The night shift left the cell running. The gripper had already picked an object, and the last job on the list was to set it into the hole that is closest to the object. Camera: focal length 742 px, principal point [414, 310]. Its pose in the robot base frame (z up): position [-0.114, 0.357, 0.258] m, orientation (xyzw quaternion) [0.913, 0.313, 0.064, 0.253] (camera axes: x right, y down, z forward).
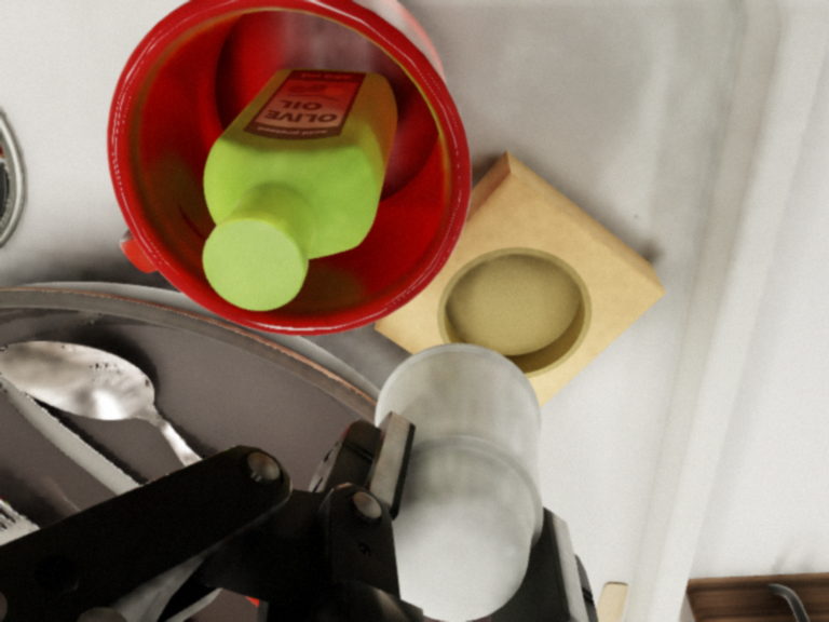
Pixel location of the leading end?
[457, 420]

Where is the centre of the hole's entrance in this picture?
[513, 317]

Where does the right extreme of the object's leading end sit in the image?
[540, 414]

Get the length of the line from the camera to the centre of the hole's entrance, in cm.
26.8 cm

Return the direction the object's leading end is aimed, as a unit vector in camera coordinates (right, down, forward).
[0.07, -0.26, 0.96]

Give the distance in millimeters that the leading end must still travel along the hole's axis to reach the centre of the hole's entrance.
65.2 mm

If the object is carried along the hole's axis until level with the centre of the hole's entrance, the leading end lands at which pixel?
[455, 305]

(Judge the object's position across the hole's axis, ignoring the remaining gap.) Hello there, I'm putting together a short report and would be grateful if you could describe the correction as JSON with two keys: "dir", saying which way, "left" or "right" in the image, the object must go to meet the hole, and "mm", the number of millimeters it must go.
{"dir": "right", "mm": 20.2}

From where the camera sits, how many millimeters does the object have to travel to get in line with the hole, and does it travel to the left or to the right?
20.2 mm, to the right

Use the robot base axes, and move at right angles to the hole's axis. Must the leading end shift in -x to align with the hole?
No

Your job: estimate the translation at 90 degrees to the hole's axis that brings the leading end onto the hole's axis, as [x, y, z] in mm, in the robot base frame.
[19.2, 9.2, 0.0]

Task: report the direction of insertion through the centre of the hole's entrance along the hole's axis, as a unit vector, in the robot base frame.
[0.00, 0.00, -1.00]

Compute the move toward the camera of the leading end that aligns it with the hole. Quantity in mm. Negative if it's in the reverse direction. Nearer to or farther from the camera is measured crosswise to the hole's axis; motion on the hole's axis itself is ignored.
-6.7

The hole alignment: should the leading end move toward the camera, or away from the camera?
Away

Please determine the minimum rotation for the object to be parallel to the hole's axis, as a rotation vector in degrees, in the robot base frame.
[11, 10, 0]

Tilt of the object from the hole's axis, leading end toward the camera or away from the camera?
Away
